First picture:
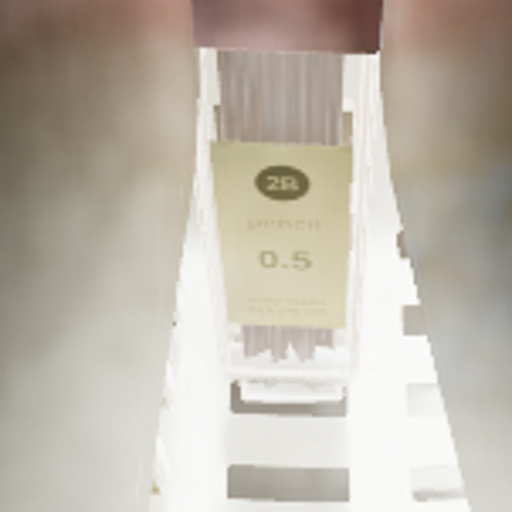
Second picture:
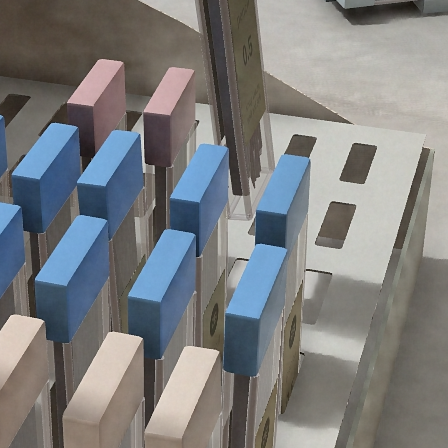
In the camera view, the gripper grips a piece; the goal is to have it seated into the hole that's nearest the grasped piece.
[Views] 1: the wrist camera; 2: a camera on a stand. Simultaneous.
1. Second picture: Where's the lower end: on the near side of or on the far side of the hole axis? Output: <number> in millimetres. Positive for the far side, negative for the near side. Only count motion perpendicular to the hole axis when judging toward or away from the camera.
0
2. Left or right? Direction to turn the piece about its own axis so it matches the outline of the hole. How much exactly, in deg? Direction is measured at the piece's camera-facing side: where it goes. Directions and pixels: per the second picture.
1° right
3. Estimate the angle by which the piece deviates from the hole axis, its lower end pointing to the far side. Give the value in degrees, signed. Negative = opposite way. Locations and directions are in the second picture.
-1
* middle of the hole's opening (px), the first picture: (288, 399)
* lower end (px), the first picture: (289, 362)
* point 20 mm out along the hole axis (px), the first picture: (287, 352)
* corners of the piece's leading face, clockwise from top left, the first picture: (222, 341), (358, 347), (358, 381), (219, 376)
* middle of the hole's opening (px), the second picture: (239, 284)
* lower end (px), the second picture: (250, 195)
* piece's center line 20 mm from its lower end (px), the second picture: (239, 99)
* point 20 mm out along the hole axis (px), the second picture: (241, 197)
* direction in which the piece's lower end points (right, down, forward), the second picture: [0.10, 0.82, 0.56]
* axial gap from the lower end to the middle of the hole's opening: 20 mm
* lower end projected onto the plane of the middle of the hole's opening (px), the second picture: (248, 284)
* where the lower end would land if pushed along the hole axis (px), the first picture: (290, 409)
